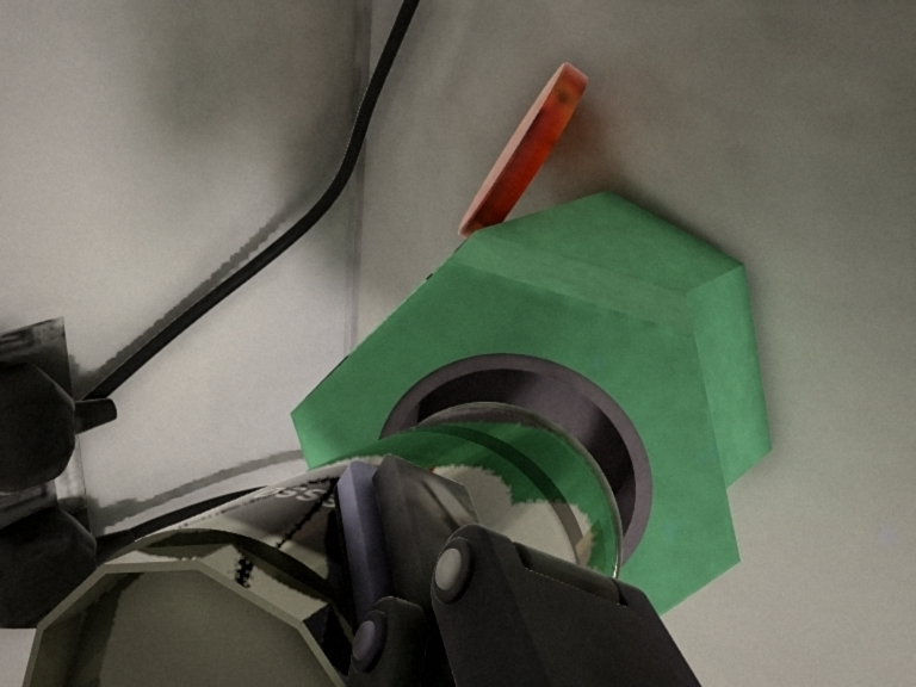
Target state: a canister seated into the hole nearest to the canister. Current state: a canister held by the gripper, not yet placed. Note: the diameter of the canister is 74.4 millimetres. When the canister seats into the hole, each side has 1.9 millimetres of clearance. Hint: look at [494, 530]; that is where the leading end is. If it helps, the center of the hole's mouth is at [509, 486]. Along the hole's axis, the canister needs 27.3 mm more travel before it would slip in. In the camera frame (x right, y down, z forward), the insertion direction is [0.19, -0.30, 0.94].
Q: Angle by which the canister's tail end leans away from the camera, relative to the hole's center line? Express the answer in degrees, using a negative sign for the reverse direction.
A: -8

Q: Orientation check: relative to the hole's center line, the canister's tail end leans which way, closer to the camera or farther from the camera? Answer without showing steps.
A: closer

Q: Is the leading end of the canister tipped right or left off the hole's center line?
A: right
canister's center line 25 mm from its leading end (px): [461, 557]
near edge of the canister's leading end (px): [534, 410]
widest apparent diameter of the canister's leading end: 265 px
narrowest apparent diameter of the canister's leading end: 234 px
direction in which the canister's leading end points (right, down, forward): [0.38, -0.09, 0.92]
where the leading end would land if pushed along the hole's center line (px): [507, 487]
